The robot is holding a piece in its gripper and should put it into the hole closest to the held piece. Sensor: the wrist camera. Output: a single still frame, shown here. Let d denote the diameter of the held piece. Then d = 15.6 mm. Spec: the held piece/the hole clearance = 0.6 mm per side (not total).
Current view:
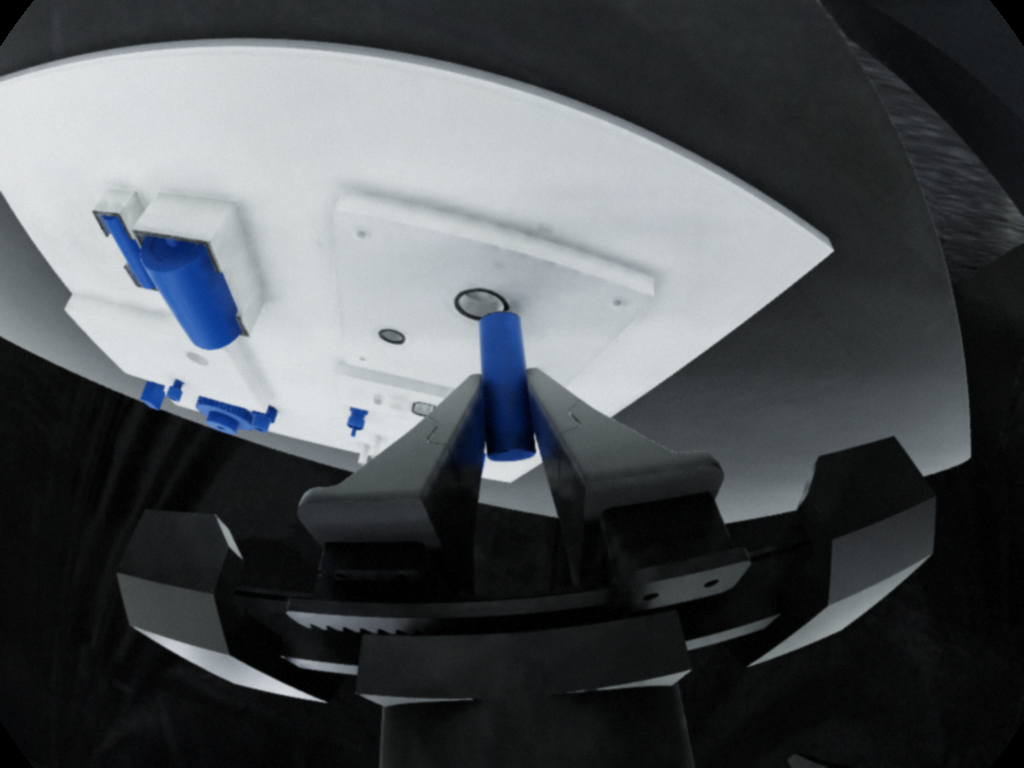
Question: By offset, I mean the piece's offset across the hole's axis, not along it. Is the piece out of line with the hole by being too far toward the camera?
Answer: Yes

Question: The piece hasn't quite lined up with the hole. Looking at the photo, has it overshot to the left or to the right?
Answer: It has overshot to the right.

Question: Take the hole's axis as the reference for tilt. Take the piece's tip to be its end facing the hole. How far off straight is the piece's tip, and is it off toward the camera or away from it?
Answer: 2.4°, toward the camera

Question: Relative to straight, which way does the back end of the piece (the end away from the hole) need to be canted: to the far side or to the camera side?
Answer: Camera side

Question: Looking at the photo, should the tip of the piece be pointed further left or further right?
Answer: It should be pointed further right.

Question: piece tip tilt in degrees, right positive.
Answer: -11.2

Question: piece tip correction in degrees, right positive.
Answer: 11.2
